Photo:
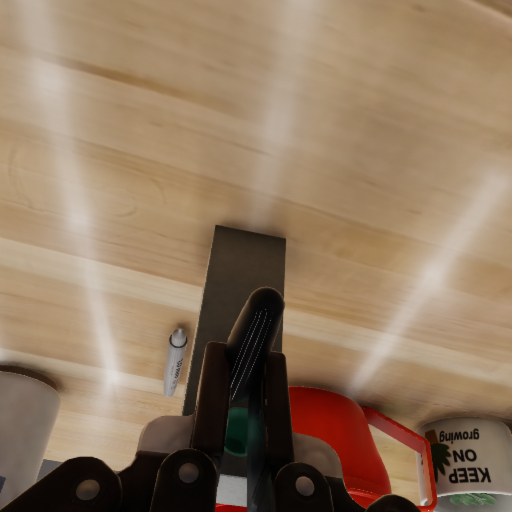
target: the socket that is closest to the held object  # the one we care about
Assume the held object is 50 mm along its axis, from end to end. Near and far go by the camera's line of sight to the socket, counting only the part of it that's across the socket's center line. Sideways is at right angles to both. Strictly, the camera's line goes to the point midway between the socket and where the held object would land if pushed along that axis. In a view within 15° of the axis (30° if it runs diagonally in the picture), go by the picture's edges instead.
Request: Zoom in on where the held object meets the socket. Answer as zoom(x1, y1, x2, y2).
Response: zoom(120, 260, 320, 460)
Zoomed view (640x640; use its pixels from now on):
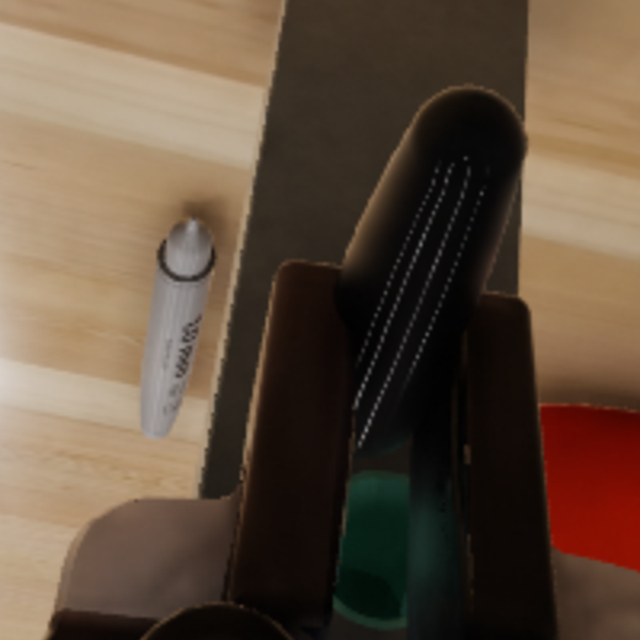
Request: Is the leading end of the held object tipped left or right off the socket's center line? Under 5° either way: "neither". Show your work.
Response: Leading end at (363, 399)
50 mm back along its center line: (480, 114)
If it were straight, that would be at (482, 116)
The difference has a component of 2.8 px left
At about 13.91 px/mm, that's 2.8 / 13.91 = 0.2 mm
Its back end leans asin(0.2 / 50) = 0° that way
Answer: neither
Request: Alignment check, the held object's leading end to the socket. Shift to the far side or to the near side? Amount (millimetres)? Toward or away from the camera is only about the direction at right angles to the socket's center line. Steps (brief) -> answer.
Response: Leading end at (363, 399), socket at (387, 544)
Gap along the axis ≈ 21.4 mm
Pushed straight in, it lands at (329, 479)
Its miss has a component of 29.8 px to the far side
Scale that way ≈ 9.12 px/mm
Offset = 29.8 / 9.12 = 3.3 mm
Answer: 3.3 mm to the near side
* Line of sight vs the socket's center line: 21°
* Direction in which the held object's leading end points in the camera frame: [-0.21, 0.62, 0.75]
